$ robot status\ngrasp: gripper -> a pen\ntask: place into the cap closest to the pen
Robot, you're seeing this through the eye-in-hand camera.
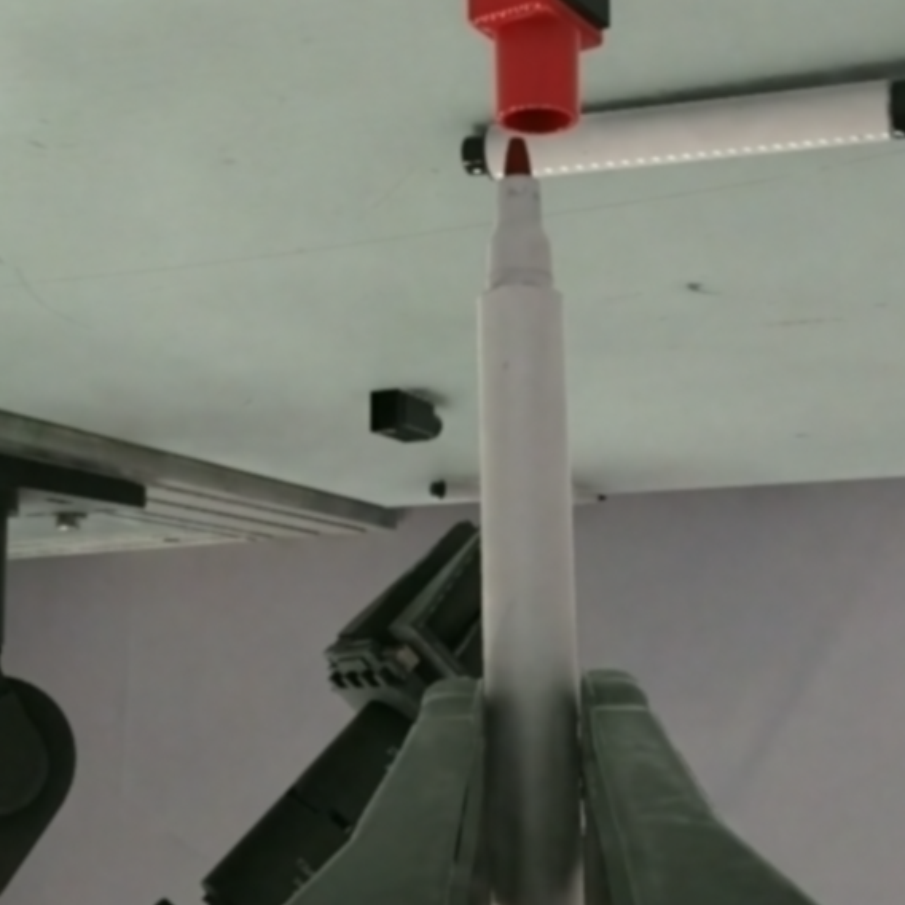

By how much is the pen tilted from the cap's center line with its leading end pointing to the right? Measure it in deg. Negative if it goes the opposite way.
-1

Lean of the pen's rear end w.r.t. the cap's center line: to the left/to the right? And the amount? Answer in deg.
1° right

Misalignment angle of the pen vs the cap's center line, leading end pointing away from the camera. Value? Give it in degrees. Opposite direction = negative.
5

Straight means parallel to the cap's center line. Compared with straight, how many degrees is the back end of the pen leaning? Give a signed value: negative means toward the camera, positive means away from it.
-5°

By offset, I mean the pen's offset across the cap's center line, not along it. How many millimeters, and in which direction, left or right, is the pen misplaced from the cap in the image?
2 mm, left

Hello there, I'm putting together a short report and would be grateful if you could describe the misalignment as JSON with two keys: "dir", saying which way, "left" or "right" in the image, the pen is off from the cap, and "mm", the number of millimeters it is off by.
{"dir": "left", "mm": 2}

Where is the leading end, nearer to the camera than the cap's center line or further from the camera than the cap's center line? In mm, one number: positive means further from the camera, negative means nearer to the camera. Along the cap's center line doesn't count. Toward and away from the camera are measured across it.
-2

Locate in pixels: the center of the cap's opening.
[537, 120]

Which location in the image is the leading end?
[516, 138]

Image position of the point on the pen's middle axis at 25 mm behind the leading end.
[522, 360]

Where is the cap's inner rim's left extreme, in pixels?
[503, 121]

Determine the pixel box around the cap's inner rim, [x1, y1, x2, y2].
[503, 107, 571, 133]

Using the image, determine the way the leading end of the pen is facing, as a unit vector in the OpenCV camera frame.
[-0.03, -0.97, 0.22]

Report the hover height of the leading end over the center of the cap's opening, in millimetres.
3

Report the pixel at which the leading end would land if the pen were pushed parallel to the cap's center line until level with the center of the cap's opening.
[516, 114]
